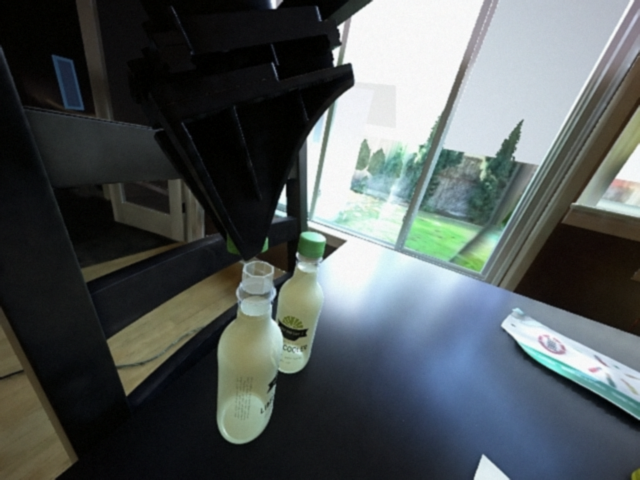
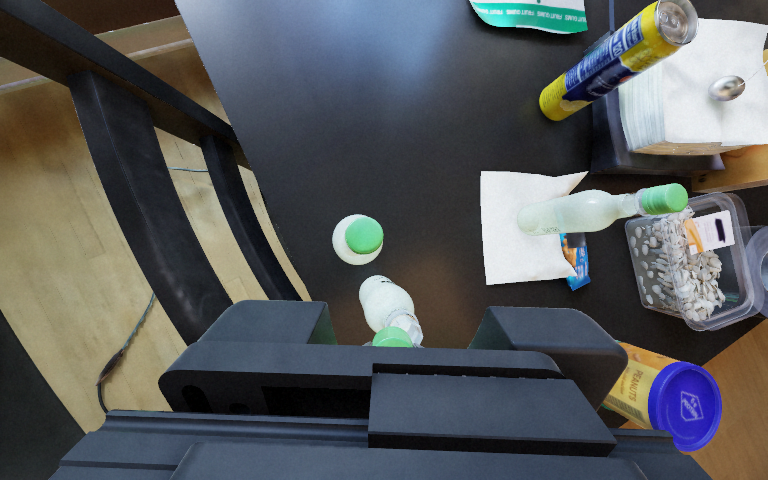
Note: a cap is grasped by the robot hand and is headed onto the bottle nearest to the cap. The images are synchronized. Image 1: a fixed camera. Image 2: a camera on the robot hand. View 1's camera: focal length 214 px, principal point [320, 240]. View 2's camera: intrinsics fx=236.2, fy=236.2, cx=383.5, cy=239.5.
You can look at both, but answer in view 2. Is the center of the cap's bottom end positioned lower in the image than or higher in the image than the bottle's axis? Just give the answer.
lower

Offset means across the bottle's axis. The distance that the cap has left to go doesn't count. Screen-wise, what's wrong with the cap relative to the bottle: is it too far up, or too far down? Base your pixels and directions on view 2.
It's too far down on the screen.

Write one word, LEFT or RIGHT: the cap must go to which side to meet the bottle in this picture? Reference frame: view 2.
RIGHT

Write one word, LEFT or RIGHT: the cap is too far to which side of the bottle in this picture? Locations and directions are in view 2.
LEFT

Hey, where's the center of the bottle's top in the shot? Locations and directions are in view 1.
[259, 268]

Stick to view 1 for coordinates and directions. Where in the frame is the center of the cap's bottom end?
[248, 248]

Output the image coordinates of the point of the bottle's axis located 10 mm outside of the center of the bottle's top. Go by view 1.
[260, 255]

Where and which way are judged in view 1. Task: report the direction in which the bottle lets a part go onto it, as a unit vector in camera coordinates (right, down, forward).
[-0.19, 0.90, 0.38]

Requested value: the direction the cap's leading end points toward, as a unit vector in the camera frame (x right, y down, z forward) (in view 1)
[-0.06, 0.96, 0.27]

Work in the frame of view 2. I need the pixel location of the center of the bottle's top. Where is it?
[408, 336]

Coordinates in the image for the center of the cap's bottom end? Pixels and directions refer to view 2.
[392, 346]

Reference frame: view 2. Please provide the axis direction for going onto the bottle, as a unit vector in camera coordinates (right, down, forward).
[-0.17, 0.04, 0.98]

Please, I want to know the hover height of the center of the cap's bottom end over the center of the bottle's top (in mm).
9 mm

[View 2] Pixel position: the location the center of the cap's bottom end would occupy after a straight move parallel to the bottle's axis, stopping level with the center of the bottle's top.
[389, 341]

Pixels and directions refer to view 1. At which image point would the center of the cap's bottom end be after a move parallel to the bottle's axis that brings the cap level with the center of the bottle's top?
[247, 259]

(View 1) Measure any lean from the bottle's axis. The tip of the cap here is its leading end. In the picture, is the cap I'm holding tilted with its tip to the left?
No
